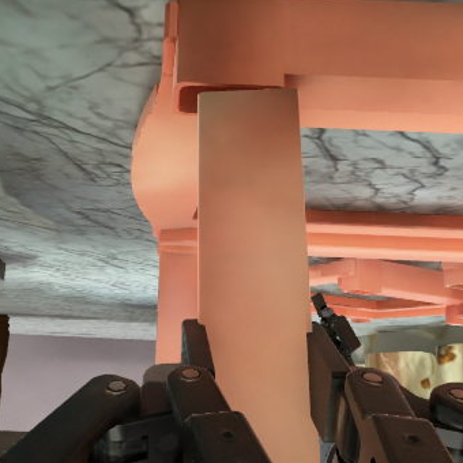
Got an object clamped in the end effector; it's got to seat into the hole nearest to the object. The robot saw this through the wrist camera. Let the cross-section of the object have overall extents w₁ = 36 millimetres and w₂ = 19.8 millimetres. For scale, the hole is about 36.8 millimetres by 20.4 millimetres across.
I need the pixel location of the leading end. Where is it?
(245, 104)
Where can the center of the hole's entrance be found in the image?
(225, 101)
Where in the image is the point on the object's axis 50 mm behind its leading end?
(249, 230)
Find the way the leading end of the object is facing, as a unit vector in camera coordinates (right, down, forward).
[0.03, -0.96, 0.26]
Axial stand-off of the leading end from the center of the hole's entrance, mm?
2.3 mm
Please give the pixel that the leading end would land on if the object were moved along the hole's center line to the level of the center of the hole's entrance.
(245, 99)
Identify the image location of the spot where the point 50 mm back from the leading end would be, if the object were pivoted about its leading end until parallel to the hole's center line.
(246, 231)
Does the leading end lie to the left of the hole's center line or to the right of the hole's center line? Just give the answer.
Right
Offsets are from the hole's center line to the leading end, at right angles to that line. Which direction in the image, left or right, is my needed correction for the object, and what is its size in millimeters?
Left, 7.6 mm
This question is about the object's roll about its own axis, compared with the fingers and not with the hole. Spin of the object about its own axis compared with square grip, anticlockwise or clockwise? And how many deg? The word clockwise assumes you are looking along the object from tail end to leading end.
Anticlockwise, 6°
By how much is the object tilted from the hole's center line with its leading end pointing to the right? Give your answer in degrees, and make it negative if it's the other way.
-1
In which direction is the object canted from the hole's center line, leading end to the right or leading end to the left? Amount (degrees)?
Left, 1°
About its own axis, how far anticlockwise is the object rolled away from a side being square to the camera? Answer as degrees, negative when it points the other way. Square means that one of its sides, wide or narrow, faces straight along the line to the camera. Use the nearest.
-5
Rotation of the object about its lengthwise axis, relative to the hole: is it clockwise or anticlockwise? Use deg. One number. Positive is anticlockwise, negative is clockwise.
7
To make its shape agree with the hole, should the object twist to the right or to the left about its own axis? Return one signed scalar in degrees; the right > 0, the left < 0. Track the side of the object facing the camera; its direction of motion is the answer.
7
